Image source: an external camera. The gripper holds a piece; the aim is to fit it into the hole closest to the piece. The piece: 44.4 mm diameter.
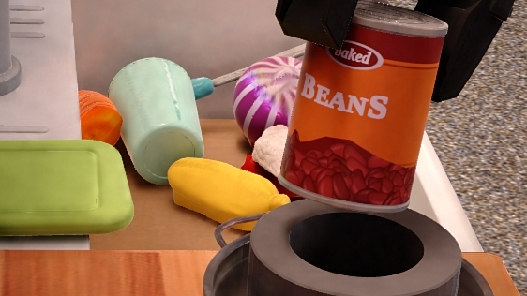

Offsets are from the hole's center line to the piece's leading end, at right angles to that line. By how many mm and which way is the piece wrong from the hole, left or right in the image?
6.2 mm left

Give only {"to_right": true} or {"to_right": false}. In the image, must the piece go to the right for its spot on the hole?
{"to_right": true}

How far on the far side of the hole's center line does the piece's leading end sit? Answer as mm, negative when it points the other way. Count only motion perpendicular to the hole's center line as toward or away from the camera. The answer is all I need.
2.8

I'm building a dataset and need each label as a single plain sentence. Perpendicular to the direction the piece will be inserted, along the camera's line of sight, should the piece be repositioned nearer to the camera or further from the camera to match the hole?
It should be repositioned nearer to the camera.

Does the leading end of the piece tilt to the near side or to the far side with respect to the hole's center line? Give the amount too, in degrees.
13° to the near side

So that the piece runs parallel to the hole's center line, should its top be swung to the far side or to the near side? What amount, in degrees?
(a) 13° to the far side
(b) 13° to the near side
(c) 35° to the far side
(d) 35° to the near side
b

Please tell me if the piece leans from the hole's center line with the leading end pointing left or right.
Left

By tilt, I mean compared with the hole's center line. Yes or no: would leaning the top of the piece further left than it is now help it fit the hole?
yes
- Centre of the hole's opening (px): [356, 243]
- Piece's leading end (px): [343, 192]
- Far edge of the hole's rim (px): [359, 212]
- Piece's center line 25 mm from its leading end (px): [358, 119]
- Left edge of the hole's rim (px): [288, 236]
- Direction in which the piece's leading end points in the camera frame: [-0.19, 0.95, 0.24]
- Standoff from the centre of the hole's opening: 17.1 mm
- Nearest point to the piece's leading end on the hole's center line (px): [361, 198]
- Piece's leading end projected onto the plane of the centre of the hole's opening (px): [338, 237]
